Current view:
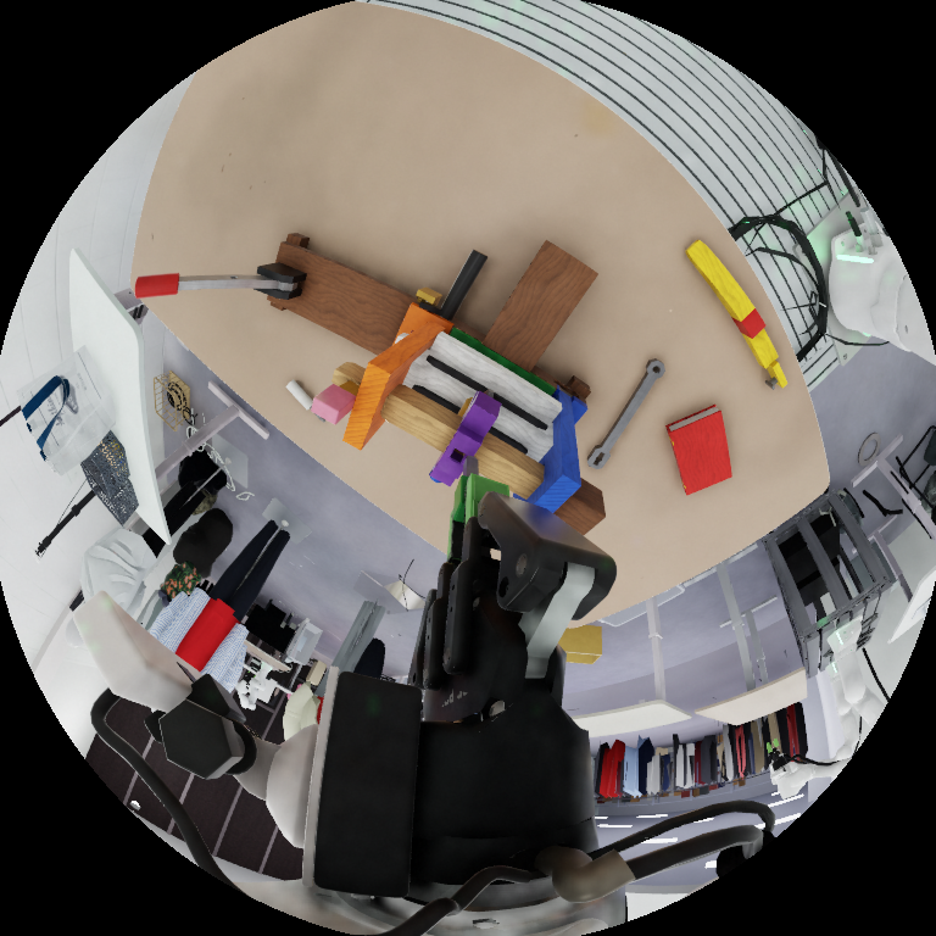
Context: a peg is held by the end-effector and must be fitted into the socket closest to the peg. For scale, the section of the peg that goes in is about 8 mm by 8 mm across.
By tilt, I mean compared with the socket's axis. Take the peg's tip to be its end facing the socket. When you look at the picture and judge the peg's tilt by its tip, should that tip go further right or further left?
The tip should go further right.
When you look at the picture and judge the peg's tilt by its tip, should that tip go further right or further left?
The tip should go further right.
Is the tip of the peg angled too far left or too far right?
Too far left
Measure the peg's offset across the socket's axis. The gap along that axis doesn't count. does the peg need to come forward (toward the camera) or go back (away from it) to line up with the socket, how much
back, 4.7 mm
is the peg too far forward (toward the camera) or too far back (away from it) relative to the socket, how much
too far forward, 4.7 mm
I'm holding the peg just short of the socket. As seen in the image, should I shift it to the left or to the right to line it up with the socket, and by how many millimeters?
To the left, 8.8 mm
